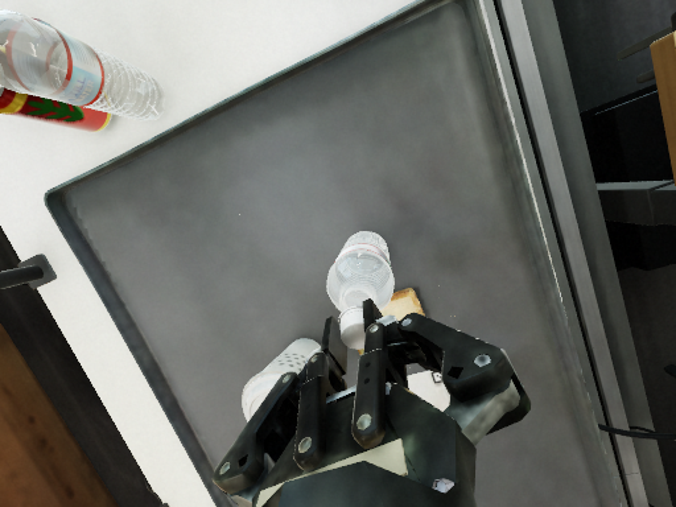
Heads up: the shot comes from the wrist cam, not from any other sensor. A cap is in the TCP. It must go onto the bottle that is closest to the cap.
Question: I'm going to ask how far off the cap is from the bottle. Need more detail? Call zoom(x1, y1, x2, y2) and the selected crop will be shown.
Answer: zoom(260, 230, 400, 370)
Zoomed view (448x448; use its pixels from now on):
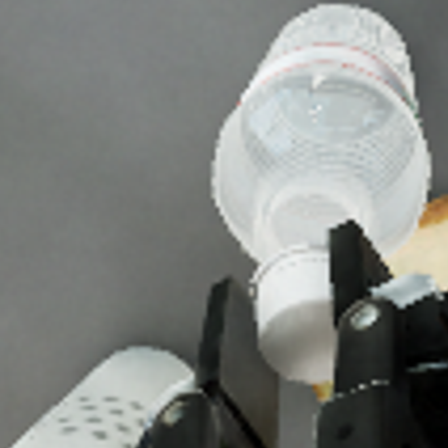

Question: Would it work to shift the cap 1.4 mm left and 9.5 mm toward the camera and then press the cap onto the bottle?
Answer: Not yet. Swing the cap's back end 10° left and 16° toward the camera, pivoting on its leading end. Then make that move, and push it straight on.

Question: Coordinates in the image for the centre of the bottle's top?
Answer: [311, 239]

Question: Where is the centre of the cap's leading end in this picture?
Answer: [311, 288]

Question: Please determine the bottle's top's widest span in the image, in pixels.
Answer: 96 px

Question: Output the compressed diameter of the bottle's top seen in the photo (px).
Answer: 89 px

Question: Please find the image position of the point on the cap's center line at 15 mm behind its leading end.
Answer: [318, 337]

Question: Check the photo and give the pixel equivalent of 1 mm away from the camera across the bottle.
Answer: 4.1

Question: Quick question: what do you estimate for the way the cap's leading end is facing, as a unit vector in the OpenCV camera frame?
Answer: [-0.04, -0.49, 0.87]

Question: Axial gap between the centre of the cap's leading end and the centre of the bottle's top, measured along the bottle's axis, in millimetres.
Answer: Can't tell exactly from this far: probably 0 to 11 mm. A closer look would help.

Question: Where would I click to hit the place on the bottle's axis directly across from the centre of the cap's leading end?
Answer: [310, 248]

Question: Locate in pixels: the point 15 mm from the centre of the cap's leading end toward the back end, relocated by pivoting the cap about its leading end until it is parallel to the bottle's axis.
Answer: [307, 319]

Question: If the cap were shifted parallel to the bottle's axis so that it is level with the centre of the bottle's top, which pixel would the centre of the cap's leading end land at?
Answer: [312, 278]
